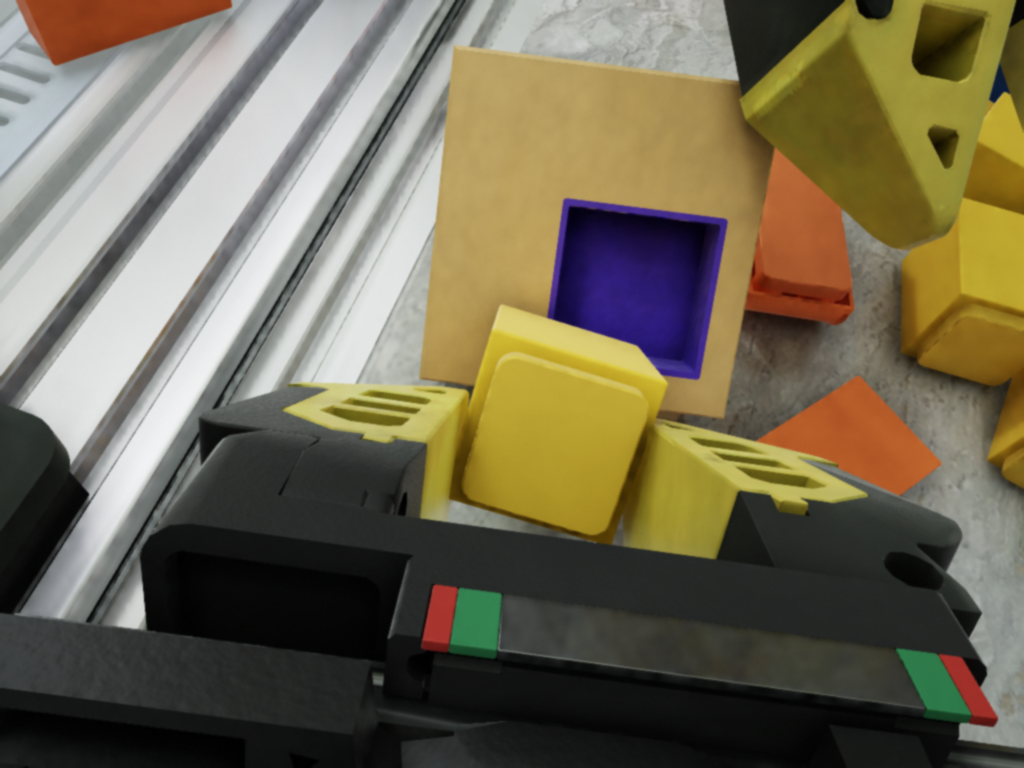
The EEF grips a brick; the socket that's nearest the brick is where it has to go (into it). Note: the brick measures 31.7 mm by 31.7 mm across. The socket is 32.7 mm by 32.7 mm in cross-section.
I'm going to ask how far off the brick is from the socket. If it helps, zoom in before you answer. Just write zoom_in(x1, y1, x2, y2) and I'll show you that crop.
zoom_in(270, 30, 900, 660)
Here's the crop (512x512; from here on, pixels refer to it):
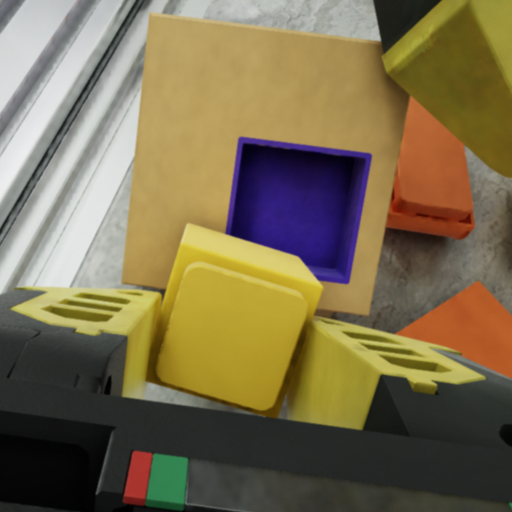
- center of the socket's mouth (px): (294, 211)

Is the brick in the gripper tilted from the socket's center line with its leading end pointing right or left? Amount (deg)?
left, 1 degree

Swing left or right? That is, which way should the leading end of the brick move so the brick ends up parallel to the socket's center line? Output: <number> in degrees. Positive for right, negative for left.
1
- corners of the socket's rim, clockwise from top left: (243, 142), (366, 158), (344, 279), (226, 263)
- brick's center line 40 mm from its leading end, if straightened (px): (226, 335)
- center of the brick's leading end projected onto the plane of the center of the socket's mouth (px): (225, 292)

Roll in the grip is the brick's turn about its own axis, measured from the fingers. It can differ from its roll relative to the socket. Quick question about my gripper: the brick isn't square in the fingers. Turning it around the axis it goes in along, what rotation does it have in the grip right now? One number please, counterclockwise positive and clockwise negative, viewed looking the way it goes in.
-9°

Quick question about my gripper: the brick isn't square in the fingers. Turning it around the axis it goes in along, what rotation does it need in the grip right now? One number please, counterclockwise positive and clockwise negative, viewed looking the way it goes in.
9°

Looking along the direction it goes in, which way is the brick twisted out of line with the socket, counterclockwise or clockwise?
It's twisted 10° clockwise out of line.

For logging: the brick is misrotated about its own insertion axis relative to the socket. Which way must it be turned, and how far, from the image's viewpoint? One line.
counterclockwise 10 degrees

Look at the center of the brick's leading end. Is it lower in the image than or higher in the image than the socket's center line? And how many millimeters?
lower, 22.4 mm

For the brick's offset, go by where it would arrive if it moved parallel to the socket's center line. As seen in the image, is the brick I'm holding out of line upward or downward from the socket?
downward
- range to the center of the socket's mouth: 17.7 cm
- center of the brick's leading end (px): (226, 294)
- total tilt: 1 degree
